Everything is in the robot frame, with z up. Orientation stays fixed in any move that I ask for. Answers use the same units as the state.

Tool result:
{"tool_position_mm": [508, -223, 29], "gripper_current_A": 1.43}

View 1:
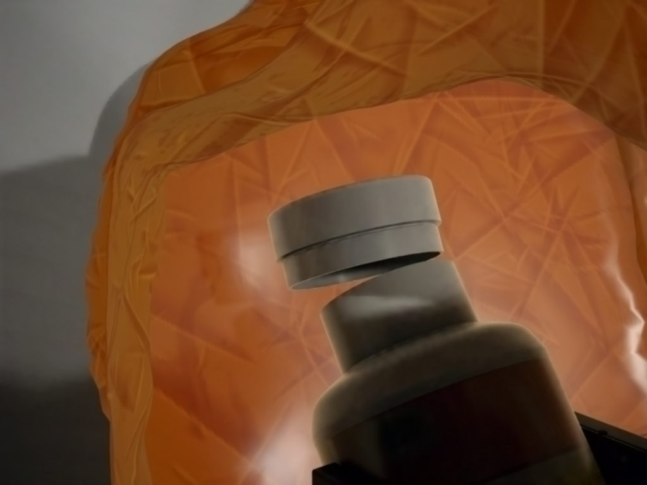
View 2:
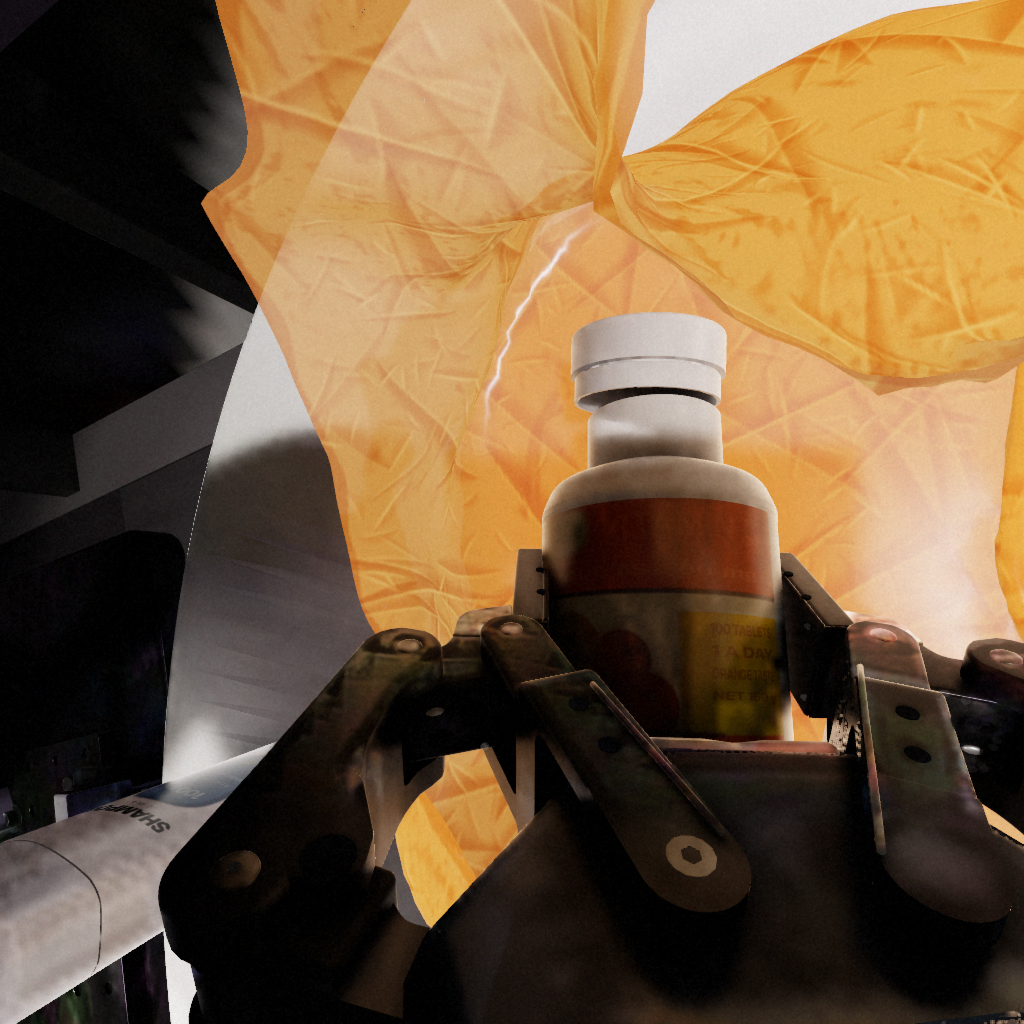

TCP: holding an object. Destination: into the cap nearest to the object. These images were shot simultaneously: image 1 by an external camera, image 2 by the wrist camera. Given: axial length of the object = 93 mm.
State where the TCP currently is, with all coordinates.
[508, -223, 29]
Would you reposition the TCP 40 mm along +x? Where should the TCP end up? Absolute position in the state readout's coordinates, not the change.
[548, -223, 29]
